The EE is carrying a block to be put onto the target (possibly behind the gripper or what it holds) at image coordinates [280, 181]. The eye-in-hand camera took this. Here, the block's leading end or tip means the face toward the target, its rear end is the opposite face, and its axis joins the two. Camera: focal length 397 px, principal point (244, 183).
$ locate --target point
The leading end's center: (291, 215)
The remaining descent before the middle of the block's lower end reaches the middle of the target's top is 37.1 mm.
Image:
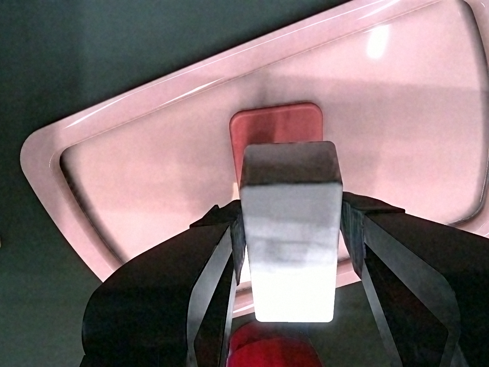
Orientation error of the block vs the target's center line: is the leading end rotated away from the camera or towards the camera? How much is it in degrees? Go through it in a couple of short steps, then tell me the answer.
Leading end at (291, 215)
20 mm back along its center line: (292, 253)
If it were straight, that would be at (299, 250)
The difference has a component of 2.2 px away from the camera
At about 2.03 px/mm, that's 2.2 / 2.03 = 1.1 mm
Its rear end leans asin(1.1 / 20) = 3° that way, so its leading end points towards the camera
Final answer: 3° towards
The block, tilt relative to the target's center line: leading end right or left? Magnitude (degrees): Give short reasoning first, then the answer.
Leading end at (291, 215)
20 mm back along its center line: (292, 253)
If it were straight, that would be at (299, 250)
The difference has a component of 7.9 px left
At about 2.78 px/mm, that's 7.9 / 2.78 = 2.8 mm
Its rear end leans asin(2.8 / 20) = 8° that way, so its leading end points right
Final answer: 8° right
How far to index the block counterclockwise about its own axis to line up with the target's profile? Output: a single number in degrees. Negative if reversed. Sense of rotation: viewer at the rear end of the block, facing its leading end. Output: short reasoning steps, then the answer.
Across its leading end, its midline runs from (253, 216) to (329, 215)
Matched to the target, that would run from (253, 217) to (329, 214)
So it's rolled about 1° clockwise
Final answer: +1
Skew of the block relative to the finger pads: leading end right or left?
Right
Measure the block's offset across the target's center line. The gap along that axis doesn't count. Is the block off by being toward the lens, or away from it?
Toward the lens, 7.6 mm.
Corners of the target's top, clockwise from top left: (226, 114), (323, 101), (324, 235), (246, 245)
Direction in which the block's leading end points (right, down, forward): [0.07, -0.62, 0.78]
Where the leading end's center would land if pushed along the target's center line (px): (279, 168)
